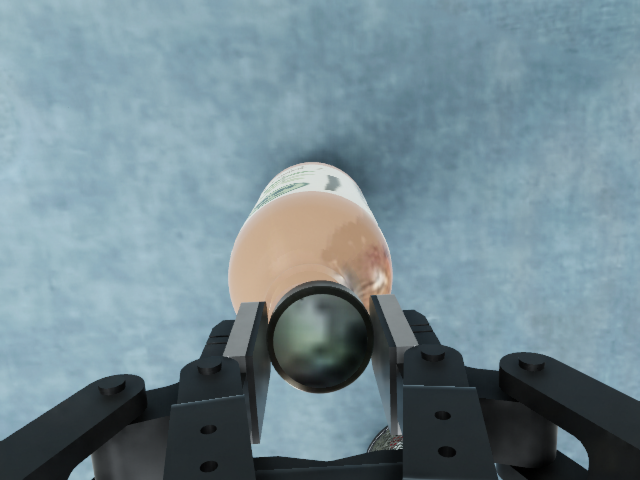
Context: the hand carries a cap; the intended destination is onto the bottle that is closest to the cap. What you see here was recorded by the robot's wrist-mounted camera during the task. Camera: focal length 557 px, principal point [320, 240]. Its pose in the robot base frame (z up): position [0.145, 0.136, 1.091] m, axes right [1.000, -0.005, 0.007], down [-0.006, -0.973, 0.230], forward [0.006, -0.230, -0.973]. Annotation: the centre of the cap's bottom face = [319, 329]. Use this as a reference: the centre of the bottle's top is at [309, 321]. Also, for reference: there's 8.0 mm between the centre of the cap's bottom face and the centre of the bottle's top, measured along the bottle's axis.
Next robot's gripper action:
Swing the cap's back end 11° further from the camera, pivoting on its leading end. Shift the cap 3.1 mm to the left and 0.7 mm further from the camera. Then push it straight on.
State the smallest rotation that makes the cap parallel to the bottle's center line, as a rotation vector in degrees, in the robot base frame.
[11, 1, 0]
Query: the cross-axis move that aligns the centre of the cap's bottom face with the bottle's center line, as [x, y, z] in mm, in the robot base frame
[-3.1, -0.7, 0.0]
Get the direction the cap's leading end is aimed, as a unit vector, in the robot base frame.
[0.01, -0.19, -0.98]
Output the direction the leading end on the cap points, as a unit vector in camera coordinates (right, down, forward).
[0.01, -0.04, 1.00]
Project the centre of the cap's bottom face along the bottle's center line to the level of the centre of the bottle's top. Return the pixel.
[319, 319]
